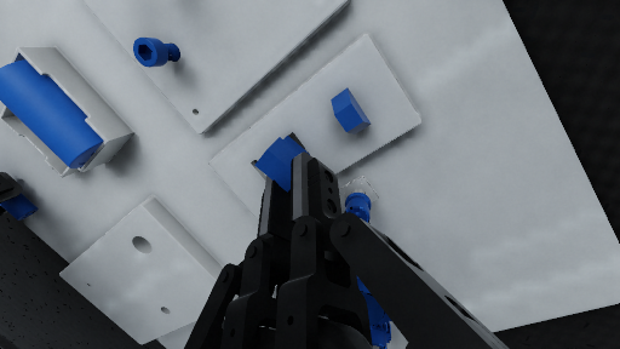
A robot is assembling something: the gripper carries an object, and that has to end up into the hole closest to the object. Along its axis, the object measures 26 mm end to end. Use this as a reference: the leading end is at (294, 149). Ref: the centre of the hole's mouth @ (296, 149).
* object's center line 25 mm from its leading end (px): (278, 170)
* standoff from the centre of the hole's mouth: 1 mm
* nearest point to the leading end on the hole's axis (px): (295, 150)
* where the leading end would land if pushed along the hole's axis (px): (295, 149)
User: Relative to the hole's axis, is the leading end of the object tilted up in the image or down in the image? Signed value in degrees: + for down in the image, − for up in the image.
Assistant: -5
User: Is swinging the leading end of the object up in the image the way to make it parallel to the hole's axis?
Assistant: no
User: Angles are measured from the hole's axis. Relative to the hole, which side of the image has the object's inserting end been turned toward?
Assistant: Right
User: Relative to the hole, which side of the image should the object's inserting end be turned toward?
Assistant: Left
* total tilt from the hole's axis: 7°
